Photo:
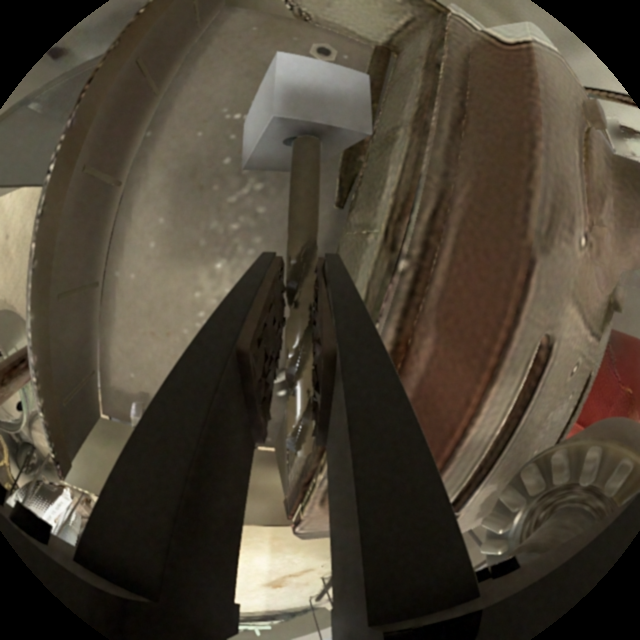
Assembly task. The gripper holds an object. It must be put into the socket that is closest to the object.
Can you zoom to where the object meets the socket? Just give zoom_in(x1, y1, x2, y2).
zoom_in(260, 80, 410, 230)
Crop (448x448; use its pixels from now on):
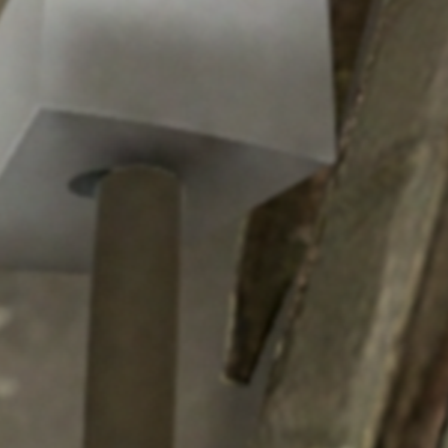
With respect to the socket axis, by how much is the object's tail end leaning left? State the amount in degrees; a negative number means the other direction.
2
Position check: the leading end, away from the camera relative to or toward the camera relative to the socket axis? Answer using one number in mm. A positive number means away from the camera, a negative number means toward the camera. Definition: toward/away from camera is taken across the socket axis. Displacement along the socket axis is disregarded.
-5
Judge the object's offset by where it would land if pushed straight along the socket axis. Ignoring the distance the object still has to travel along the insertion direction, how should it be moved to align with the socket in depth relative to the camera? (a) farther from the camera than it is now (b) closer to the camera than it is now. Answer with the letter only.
a
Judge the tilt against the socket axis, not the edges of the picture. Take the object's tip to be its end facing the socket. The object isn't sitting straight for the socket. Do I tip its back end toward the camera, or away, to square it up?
Away
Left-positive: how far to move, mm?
4 mm
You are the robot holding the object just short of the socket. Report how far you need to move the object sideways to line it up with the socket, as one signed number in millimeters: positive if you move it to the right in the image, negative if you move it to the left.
-4 mm
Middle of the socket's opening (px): [111, 185]
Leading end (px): [140, 183]
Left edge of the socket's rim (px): [67, 186]
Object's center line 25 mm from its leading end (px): [131, 372]
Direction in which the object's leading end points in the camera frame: [0.03, -0.99, -0.15]
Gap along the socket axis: 2 mm
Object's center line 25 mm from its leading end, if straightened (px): [139, 378]
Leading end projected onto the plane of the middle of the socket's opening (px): [140, 169]
